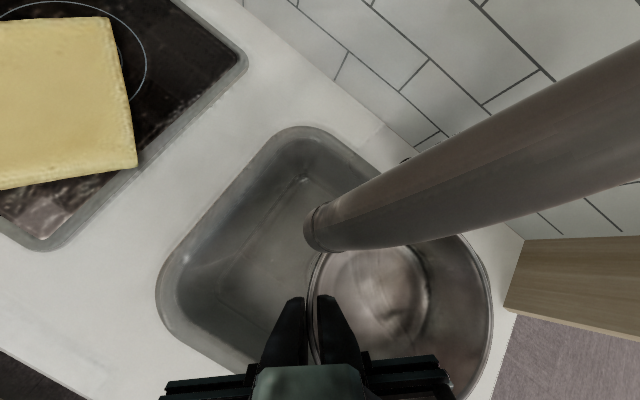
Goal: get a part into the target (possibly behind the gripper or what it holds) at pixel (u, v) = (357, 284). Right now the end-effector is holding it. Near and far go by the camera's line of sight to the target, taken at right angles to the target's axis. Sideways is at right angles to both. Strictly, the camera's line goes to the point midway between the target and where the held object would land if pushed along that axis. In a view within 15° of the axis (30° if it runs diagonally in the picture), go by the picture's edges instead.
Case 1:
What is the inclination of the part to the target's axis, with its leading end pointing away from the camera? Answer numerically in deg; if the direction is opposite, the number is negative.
3

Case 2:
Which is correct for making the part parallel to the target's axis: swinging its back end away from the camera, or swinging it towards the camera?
away

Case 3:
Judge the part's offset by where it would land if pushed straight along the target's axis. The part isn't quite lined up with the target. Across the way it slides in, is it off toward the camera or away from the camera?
away

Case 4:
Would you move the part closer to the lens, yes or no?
Yes

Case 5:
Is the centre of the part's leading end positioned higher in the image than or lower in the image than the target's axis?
lower

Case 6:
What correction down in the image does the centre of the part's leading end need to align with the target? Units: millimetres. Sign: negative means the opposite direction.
-2.7
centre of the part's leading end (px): (371, 292)
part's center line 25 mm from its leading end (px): (386, 299)
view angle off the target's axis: 25 degrees
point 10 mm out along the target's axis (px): (363, 286)
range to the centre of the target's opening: 20.6 cm
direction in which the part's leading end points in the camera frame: [-0.22, 0.19, 0.96]
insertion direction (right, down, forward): [-0.28, 0.19, 0.94]
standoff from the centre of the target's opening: 5.9 mm
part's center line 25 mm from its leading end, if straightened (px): (388, 298)
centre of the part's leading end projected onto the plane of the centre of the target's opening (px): (367, 291)
